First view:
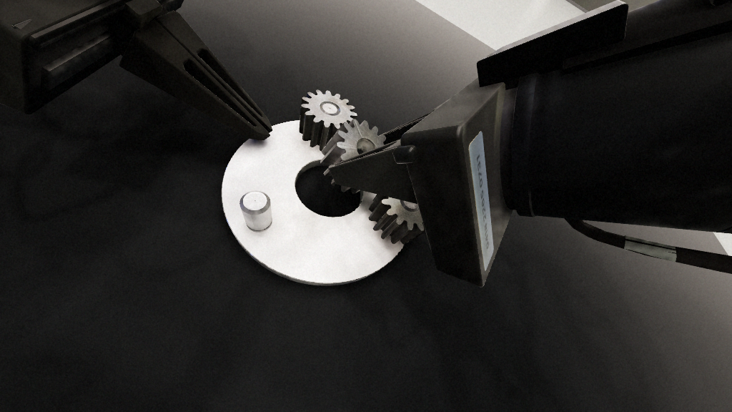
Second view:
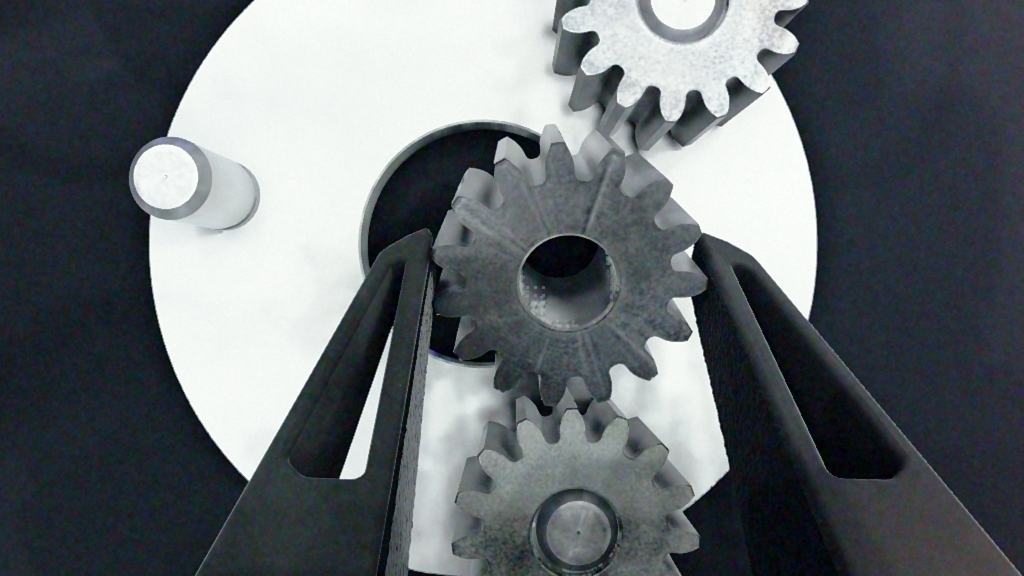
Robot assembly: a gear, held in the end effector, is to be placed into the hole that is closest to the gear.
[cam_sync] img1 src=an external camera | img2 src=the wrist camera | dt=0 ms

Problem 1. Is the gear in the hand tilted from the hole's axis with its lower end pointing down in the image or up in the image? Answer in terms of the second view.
Up

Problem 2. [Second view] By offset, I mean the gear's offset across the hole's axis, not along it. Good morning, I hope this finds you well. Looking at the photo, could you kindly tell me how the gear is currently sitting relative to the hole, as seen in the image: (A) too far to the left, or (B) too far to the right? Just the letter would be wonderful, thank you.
B

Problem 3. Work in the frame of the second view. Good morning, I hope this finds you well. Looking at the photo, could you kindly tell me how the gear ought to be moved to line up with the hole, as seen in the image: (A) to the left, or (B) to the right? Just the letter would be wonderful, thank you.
A

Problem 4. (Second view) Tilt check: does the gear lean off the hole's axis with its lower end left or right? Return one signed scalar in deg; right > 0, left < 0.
0
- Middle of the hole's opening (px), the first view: [330, 186]
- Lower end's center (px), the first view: [347, 165]
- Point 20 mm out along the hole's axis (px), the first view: [336, 169]
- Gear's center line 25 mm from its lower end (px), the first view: [366, 150]
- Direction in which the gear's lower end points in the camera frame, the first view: [-0.53, 0.24, 0.81]
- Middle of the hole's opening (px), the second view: [482, 243]
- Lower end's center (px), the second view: [558, 239]
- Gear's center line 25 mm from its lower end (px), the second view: [567, 280]
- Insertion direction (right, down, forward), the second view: [0.00, 0.00, 1.00]
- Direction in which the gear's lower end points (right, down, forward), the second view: [0.01, -0.32, 0.95]
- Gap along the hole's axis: 12.7 mm
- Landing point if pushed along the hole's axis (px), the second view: [555, 243]
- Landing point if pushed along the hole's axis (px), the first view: [343, 176]
